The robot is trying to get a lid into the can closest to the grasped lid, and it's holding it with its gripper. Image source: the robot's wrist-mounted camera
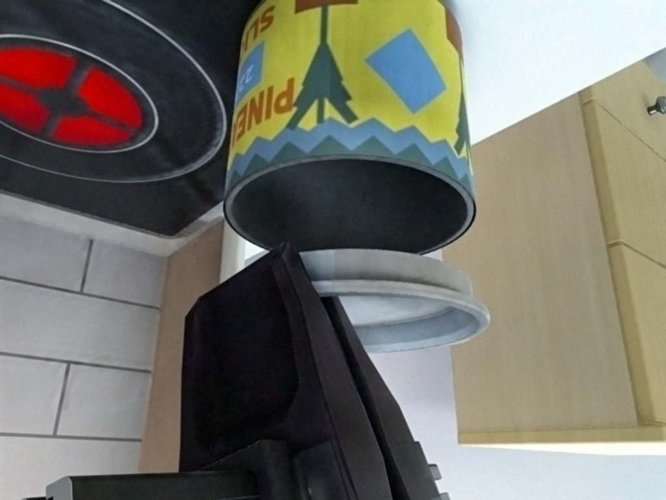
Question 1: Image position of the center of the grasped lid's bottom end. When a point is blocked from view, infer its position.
[350, 290]
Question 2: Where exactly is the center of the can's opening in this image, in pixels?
[348, 221]
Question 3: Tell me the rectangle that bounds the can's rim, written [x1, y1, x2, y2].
[231, 159, 466, 261]
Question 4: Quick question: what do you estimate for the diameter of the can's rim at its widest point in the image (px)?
235
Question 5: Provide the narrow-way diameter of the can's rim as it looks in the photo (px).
102
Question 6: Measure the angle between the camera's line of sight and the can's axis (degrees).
65
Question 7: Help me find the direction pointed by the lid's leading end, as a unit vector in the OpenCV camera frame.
[0.01, -0.93, 0.36]
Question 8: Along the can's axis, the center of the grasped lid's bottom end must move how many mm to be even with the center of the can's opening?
18 mm
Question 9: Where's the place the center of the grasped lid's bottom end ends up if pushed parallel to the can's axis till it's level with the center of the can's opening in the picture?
[351, 225]
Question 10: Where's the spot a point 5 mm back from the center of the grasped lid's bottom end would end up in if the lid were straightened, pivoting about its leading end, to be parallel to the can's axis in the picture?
[350, 310]
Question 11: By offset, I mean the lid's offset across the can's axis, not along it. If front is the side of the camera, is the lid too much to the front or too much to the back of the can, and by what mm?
Too much to the back, 3 mm.
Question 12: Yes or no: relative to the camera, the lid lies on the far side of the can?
Yes
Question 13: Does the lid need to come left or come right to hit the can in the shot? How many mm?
Left, 1 mm
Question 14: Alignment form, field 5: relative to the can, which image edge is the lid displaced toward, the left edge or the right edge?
Right edge
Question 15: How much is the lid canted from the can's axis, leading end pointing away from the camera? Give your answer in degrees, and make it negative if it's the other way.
-1
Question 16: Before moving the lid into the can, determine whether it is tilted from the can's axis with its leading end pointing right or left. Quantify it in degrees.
1° left
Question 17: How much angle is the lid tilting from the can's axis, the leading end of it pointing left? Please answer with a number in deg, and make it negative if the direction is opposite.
1
